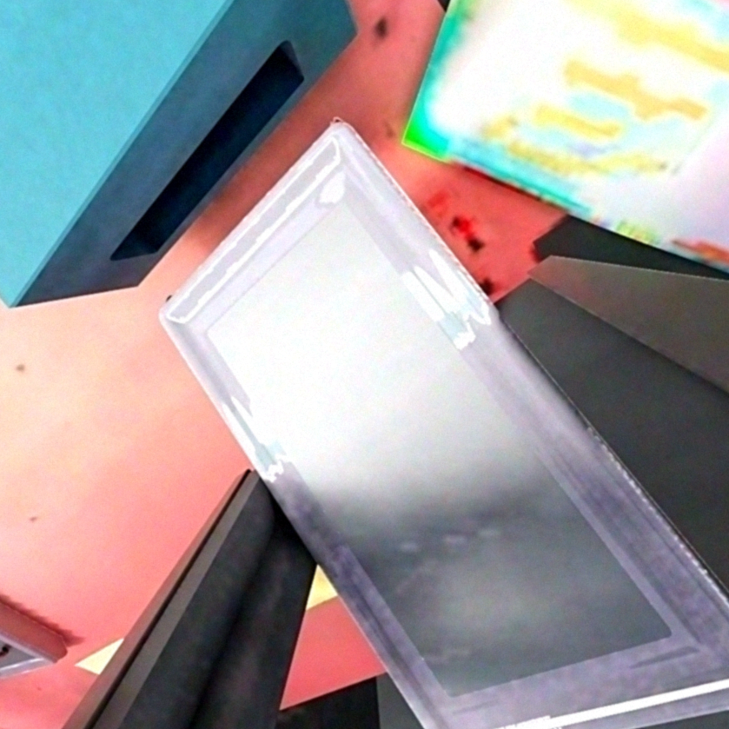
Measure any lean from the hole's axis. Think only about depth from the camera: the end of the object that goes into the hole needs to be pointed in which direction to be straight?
Toward the camera
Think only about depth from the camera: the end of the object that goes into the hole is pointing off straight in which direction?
Away from the camera
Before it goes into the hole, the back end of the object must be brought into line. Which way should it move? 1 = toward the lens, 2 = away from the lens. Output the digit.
2
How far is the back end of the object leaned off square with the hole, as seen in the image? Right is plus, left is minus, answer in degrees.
-4°
